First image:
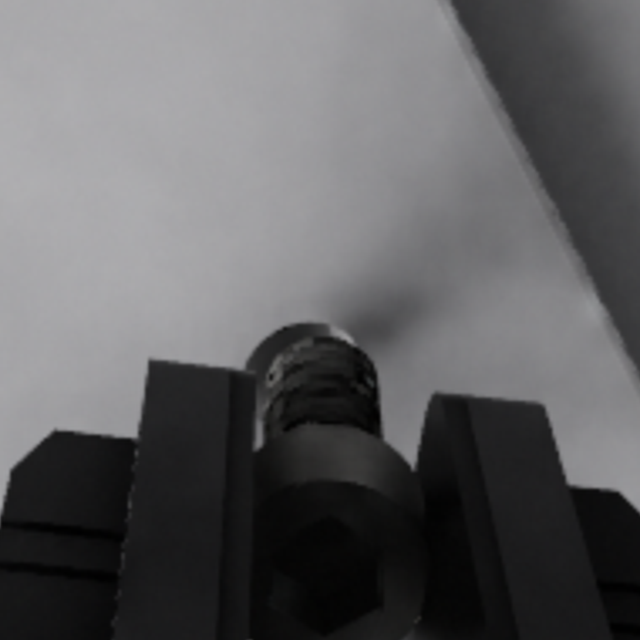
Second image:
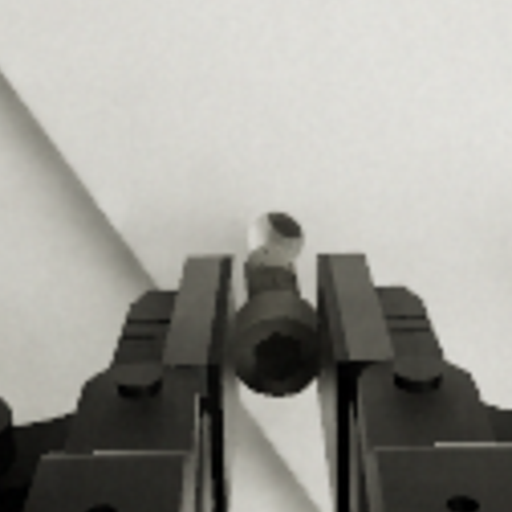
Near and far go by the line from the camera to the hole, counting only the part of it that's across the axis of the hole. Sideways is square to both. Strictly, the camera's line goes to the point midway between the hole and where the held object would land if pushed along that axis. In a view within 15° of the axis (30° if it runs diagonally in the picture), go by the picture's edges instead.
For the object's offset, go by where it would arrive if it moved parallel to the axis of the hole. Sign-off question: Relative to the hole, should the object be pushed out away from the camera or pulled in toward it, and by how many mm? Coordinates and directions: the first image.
Out away from the camera, 2.6 mm

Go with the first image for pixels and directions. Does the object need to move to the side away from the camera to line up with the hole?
Yes

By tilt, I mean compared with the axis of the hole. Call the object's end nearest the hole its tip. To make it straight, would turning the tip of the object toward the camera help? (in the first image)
Yes

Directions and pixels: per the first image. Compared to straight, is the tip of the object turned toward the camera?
No

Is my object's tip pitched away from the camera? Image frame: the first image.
Yes.

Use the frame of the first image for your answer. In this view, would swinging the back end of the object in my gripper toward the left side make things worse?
Yes
